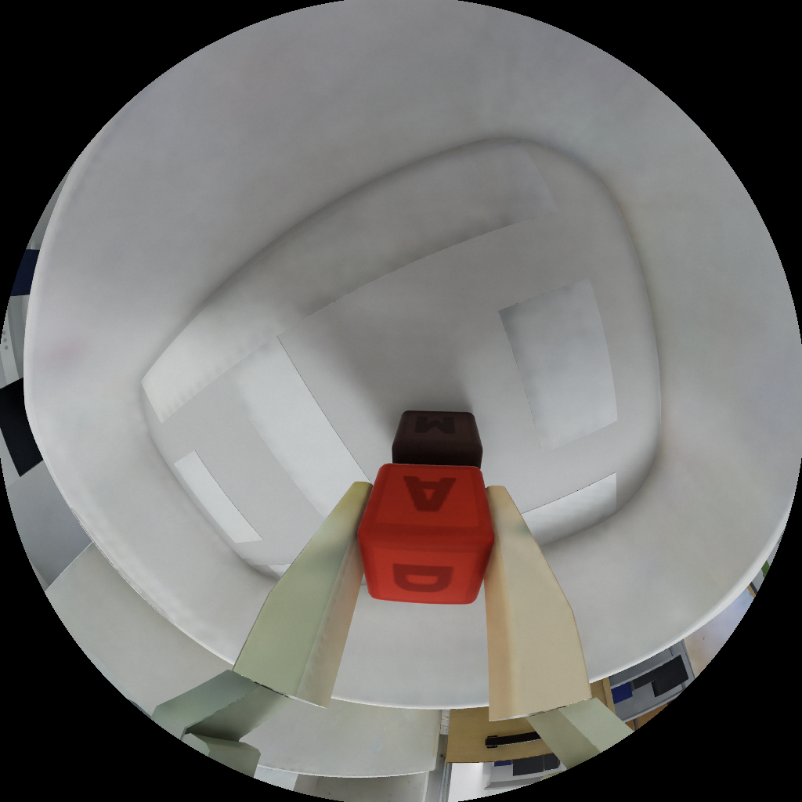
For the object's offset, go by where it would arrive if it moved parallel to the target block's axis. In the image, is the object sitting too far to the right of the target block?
No
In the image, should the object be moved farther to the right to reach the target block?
Yes
